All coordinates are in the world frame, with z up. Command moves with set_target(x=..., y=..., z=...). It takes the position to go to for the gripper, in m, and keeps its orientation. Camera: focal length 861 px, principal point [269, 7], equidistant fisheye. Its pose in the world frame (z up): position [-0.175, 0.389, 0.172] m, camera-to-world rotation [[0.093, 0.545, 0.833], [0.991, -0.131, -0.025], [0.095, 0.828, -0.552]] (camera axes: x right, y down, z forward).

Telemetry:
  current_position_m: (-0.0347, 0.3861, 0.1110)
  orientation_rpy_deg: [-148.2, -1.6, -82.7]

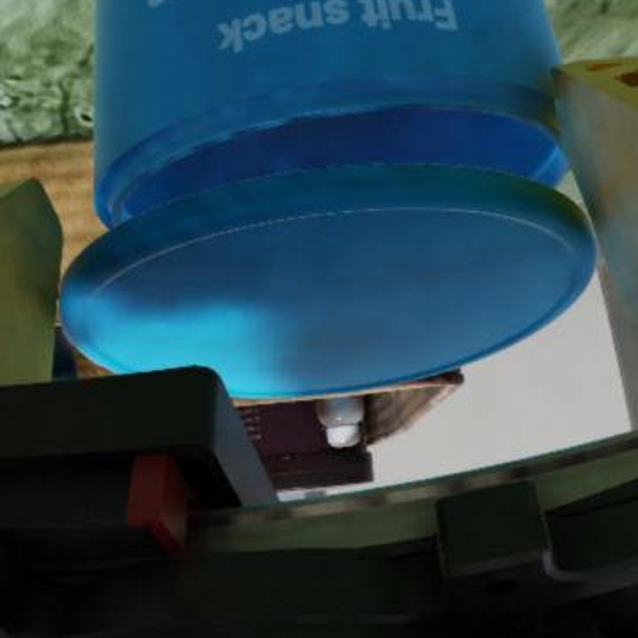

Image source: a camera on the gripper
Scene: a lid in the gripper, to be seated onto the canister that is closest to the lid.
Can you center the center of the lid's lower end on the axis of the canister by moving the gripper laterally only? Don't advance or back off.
set_target(x=-0.0365, y=0.3910, z=0.1110)
